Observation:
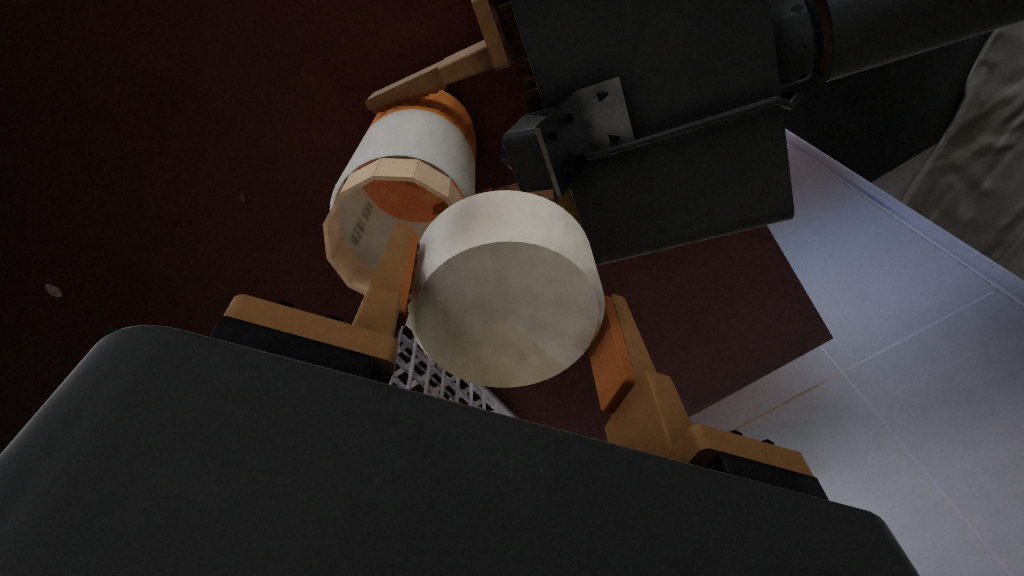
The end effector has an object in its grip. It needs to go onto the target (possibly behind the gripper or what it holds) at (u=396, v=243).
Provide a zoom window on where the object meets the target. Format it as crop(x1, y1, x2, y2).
crop(210, 0, 740, 530)
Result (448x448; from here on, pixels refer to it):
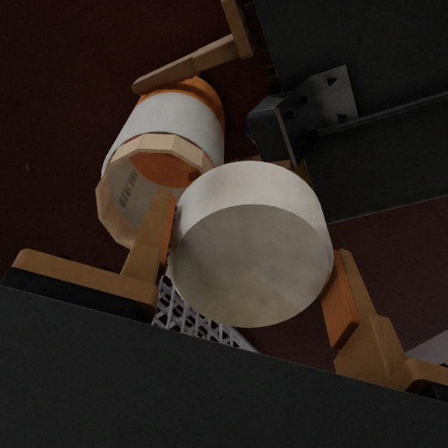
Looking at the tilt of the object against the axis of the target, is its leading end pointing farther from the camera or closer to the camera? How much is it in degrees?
Closer, 5 deg
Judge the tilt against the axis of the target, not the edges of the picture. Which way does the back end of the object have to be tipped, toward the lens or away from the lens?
Toward the lens
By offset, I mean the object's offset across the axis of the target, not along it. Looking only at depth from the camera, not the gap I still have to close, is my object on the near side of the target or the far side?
It's on the near side.
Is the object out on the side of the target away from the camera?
No
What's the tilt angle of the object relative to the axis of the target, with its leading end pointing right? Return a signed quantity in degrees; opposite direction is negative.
-1
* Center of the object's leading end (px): (248, 229)
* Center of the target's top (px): (157, 205)
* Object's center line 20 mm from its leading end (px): (250, 264)
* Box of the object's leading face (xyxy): [173, 160, 323, 287]
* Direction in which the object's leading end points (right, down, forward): [-0.04, -0.57, 0.82]
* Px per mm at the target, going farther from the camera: 2.3
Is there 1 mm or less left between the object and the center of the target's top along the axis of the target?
No
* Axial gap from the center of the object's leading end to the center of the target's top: 28.3 mm
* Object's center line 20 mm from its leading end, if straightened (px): (250, 260)
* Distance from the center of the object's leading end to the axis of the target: 35.0 mm
